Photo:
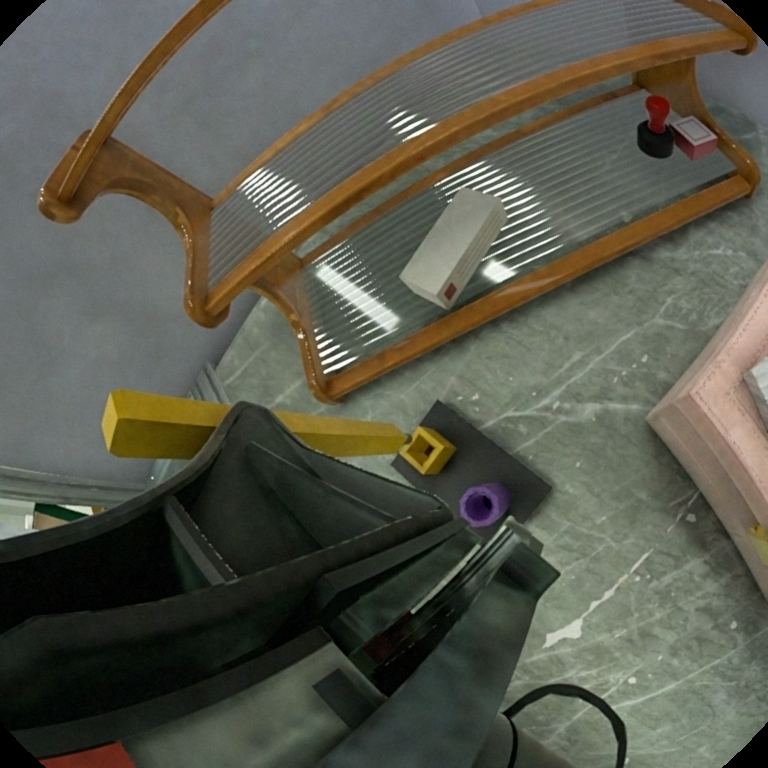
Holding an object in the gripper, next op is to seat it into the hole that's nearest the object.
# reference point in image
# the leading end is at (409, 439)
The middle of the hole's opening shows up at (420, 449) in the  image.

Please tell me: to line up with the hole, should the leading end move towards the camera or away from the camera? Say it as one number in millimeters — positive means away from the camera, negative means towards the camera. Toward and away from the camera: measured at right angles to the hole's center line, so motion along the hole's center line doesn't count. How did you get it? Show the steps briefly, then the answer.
Leading end at (409, 439), hole at (420, 449)
Gap along the axis ≈ 21.7 mm
Pushed straight in, it lands at (421, 441)
Its miss has a component of 0.5 px away from the camera
Scale that way ≈ 1.24 px/mm
Offset = 0.5 / 1.24 = 0.4 mm
So: -0.4

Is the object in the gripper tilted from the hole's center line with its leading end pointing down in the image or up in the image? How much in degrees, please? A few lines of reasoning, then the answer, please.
Leading end at (409, 439)
50 mm back along its center line: (371, 438)
If it were straight, that would be at (371, 432)
The difference has a component of 5.7 px down in the image
At about 1.77 px/mm, that's 5.7 / 1.77 = 3.2 mm
Its tail end leans asin(3.2 / 50) = 4° that way, so its leading end points up in the image
So: 4 degrees up

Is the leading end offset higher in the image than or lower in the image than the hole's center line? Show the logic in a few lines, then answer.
Leading end at (409, 439), hole at (420, 449)
Gap along the axis ≈ 21.7 mm
Pushed straight in, it lands at (421, 441)
Its miss has a component of 9.0 px up in the image
Scale that way ≈ 1.35 px/mm
Offset = 9.0 / 1.35 = 6.7 mm
So: higher

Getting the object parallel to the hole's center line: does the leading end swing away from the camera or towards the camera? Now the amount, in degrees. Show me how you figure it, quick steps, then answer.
If it were straight, the object would be seen about 26° from end-on
It's seen about 25° from end-on
Its tail end leans 26 - 25 = 1° towards the camera, so its leading end points away from the camera
So: 1 degree towards
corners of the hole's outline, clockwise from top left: (419, 434), (435, 447), (422, 465), (406, 451)
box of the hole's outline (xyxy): [406, 434, 435, 465]
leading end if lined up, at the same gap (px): (408, 448)
